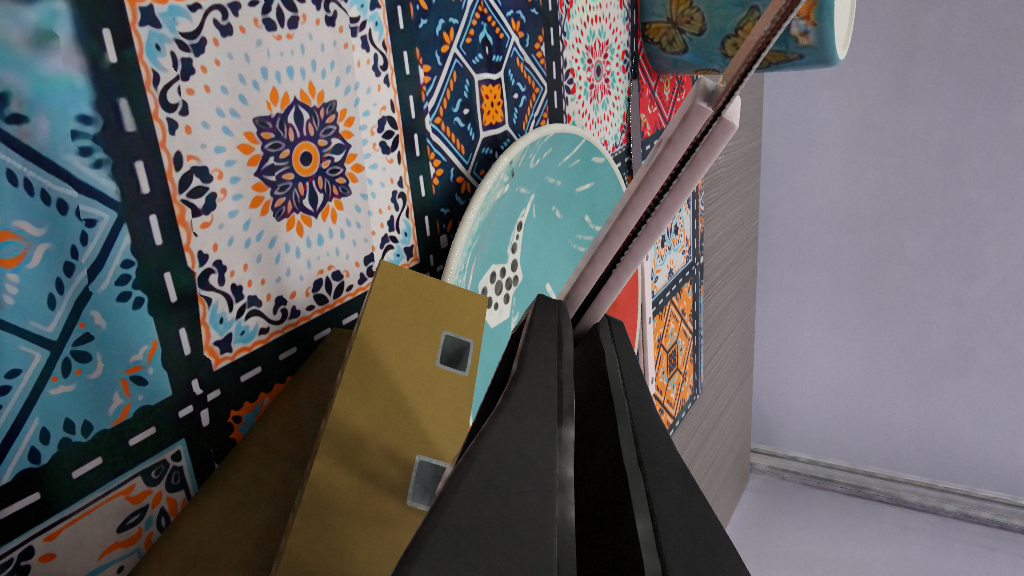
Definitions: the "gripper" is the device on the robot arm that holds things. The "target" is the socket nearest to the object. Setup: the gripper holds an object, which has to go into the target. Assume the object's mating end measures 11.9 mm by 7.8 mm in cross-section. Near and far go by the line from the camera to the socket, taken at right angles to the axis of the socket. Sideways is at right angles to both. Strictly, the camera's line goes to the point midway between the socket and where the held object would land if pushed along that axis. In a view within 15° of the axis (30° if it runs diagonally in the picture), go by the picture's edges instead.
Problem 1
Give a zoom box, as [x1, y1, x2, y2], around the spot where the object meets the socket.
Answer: [370, 410, 510, 550]
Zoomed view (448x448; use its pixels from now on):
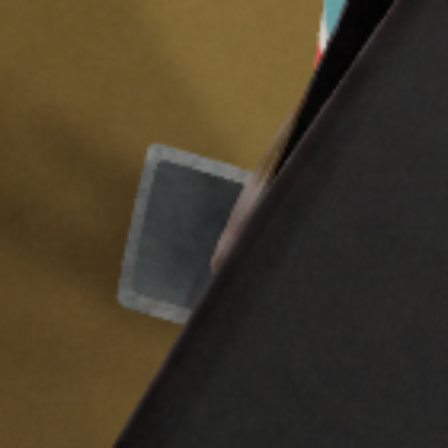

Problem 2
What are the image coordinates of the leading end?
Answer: (266, 256)

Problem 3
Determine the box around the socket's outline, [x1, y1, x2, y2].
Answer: [128, 157, 255, 322]

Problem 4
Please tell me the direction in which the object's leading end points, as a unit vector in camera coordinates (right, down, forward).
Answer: [-0.39, 0.68, 0.62]

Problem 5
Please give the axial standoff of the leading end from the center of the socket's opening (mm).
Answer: 6 mm

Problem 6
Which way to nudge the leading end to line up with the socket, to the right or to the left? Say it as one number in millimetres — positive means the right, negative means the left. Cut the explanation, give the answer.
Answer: -5

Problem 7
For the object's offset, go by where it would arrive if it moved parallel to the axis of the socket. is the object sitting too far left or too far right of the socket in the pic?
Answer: too far right

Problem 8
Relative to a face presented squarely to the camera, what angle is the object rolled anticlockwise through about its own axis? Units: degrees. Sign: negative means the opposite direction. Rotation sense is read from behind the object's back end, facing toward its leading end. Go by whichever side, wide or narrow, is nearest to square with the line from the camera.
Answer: 9

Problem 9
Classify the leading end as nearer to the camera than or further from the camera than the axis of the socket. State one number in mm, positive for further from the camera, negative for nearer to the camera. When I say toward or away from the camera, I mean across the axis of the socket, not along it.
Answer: -2

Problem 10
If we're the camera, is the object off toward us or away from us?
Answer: toward us

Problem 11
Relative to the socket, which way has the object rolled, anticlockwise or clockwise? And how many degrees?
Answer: clockwise, 12 deg

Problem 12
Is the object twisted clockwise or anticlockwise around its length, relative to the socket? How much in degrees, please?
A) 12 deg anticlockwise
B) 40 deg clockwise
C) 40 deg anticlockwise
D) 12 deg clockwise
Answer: D
